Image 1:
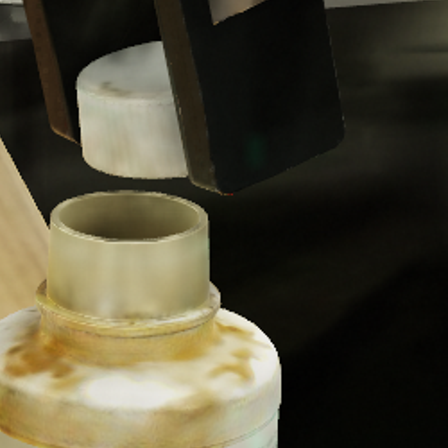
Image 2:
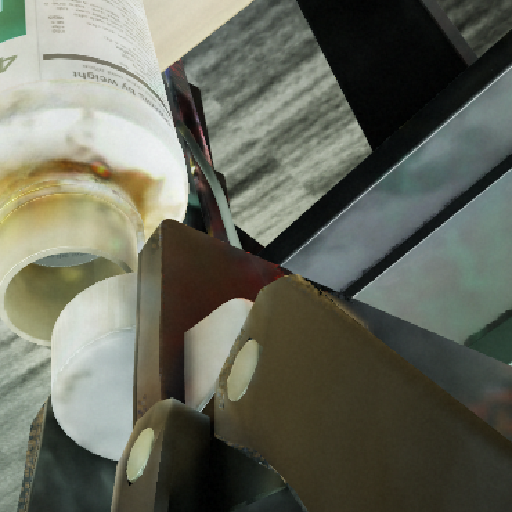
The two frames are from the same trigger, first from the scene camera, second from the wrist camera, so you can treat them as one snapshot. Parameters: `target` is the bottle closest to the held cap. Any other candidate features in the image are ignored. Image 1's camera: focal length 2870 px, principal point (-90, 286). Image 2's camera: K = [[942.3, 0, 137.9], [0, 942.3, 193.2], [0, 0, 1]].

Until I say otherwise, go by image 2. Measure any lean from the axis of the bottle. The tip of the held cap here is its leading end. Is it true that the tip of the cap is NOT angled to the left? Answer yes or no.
yes
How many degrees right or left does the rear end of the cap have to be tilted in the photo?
4° right.
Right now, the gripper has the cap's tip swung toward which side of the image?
Right
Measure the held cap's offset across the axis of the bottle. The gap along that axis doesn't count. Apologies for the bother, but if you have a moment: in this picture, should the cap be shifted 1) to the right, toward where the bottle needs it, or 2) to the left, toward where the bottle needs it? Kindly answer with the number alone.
2
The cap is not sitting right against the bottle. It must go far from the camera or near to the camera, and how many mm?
Near to the camera, by 3.0 mm.
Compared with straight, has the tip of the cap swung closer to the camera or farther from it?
farther
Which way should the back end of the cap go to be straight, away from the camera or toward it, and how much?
Away from the camera, 6 degrees.
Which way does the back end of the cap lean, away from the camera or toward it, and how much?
Toward the camera, 6 degrees.
